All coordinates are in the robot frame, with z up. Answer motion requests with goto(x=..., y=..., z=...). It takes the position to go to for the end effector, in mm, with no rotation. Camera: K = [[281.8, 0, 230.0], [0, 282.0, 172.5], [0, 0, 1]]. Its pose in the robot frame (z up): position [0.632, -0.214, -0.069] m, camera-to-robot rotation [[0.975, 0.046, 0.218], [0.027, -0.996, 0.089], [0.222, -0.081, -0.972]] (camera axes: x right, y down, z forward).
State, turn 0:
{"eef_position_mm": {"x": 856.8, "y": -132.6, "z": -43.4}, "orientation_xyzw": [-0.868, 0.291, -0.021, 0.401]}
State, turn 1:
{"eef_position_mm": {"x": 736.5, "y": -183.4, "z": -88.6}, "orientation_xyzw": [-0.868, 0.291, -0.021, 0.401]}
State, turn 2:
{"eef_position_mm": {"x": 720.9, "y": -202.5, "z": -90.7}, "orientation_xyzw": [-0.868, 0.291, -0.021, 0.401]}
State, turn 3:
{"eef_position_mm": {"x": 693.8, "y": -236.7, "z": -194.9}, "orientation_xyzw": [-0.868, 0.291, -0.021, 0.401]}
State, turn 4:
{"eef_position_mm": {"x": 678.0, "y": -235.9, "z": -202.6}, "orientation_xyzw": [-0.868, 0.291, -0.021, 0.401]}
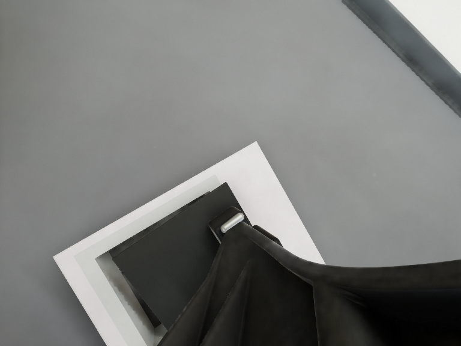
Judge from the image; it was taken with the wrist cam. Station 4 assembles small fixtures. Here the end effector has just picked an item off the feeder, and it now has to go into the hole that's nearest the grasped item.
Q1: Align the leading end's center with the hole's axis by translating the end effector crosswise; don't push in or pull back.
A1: goto(x=668.6, y=-242.5, z=-202.6)
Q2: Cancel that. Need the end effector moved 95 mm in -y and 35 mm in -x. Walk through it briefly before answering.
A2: Now at {"x": 678.0, "y": -235.9, "z": -202.6}
Move by {"x": -35.0, "y": -95.0, "z": 0.0}
x: 678.0 - 35.0 = 643.0
y: -235.9 - 95.0 = -330.9
z: -202.6 + 0.0 = -202.6
So: goto(x=643.0, y=-330.9, z=-202.6)
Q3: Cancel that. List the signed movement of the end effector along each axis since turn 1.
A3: {"x": -58.5, "y": -52.5, "z": -114.0}
